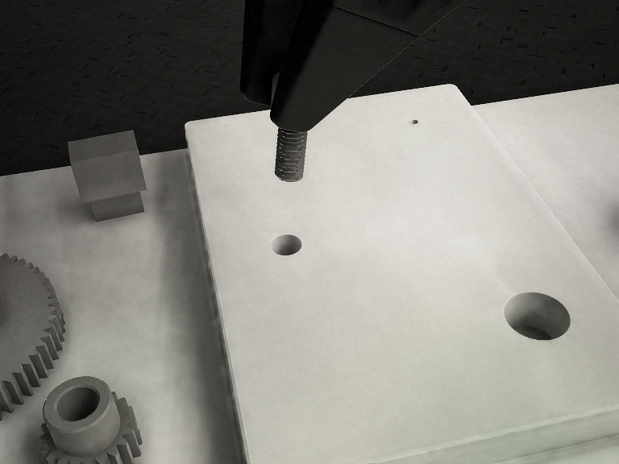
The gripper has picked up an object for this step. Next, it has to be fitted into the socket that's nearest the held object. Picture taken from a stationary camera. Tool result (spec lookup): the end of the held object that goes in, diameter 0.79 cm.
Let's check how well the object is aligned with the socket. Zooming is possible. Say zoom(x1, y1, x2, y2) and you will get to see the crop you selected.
zoom(150, 90, 360, 300)
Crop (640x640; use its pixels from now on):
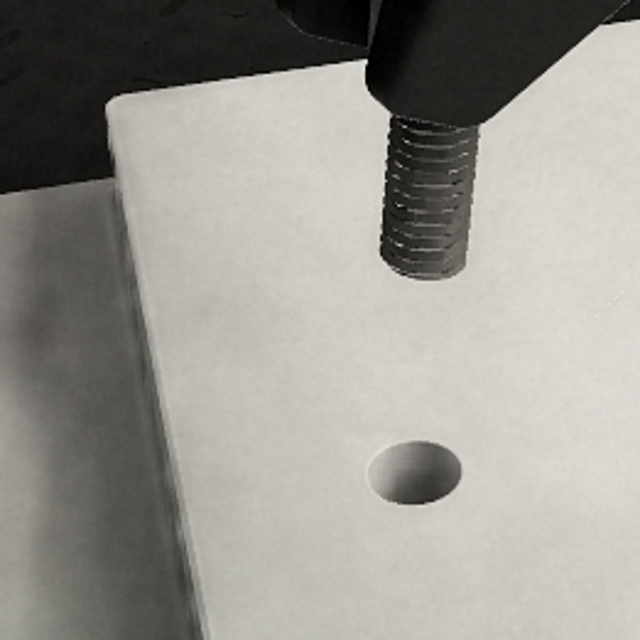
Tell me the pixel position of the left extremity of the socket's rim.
x=367, y=474
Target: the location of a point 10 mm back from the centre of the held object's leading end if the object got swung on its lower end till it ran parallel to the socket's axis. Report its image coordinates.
x=417, y=166
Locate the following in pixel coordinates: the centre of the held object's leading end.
x=422, y=258
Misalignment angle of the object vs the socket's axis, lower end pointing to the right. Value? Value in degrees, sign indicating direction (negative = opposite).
-7.1
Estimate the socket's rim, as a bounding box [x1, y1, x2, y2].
[368, 441, 460, 503]
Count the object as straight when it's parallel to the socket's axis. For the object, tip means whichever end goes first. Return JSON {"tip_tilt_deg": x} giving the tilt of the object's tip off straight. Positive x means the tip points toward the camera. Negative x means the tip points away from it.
{"tip_tilt_deg": 4.4}
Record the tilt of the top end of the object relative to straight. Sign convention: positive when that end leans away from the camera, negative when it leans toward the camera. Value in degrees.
4.4°
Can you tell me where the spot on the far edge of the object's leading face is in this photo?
x=420, y=234
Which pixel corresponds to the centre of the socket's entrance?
x=414, y=471
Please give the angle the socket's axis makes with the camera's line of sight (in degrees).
47.7
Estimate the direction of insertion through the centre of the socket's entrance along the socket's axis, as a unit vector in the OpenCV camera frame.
[0.03, 0.75, 0.66]
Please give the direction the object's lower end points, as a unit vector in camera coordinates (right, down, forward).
[-0.09, 0.80, 0.59]
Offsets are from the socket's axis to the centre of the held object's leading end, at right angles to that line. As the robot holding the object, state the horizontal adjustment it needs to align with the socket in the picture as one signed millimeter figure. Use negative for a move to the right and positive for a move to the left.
+2.0 mm
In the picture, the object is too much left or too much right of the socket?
Too much right
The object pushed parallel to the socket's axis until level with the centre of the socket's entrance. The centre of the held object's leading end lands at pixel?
x=433, y=461
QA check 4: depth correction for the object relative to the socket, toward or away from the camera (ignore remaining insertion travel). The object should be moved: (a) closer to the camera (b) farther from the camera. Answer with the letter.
a
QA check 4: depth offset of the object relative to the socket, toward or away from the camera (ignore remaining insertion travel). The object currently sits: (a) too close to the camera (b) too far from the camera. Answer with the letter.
b
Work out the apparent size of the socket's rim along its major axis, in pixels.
92
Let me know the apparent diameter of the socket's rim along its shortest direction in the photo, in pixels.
62
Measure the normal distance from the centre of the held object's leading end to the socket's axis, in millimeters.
2.3
